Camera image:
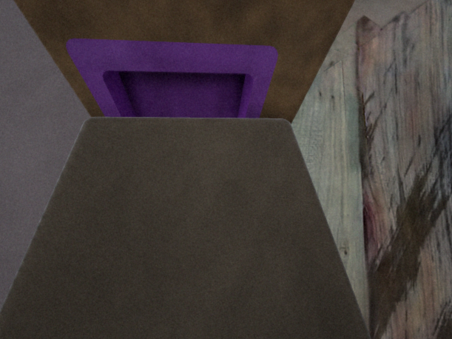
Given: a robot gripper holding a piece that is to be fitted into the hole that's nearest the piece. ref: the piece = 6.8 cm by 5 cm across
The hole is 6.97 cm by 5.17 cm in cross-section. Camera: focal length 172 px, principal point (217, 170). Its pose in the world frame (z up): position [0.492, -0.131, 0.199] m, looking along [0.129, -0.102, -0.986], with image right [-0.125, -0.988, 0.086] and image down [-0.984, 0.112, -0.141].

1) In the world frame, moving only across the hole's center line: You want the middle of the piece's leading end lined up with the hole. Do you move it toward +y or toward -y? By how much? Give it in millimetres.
+y, 4.5 mm

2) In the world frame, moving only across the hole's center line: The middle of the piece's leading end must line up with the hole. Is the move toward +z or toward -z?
-z
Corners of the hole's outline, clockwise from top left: (98, 70), (255, 73), (231, 179), (153, 181)

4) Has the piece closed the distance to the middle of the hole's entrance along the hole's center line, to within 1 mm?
No

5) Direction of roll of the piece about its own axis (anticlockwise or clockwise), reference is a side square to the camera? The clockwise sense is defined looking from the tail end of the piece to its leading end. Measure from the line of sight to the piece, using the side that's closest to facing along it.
Anticlockwise

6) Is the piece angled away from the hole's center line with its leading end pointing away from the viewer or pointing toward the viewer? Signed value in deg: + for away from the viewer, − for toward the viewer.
-5

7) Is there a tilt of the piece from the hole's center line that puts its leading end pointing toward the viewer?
Yes

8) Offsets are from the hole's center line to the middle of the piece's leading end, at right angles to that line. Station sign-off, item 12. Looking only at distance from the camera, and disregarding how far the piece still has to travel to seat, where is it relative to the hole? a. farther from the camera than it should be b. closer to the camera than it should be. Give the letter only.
b

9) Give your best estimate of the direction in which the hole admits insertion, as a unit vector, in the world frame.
[0.89, -0.08, -0.45]
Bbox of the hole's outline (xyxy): [98, 70, 255, 181]

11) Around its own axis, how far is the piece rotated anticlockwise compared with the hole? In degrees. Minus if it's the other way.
-1

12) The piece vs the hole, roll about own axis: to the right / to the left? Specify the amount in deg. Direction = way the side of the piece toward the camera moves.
Right, 1°
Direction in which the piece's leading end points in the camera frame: [-0.06, -0.87, 0.49]
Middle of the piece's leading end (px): (197, 177)

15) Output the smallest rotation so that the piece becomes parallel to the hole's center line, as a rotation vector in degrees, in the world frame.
[0, 5, 0]
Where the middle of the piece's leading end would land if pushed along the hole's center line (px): (197, 138)
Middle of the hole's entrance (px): (188, 144)
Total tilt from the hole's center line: 5°
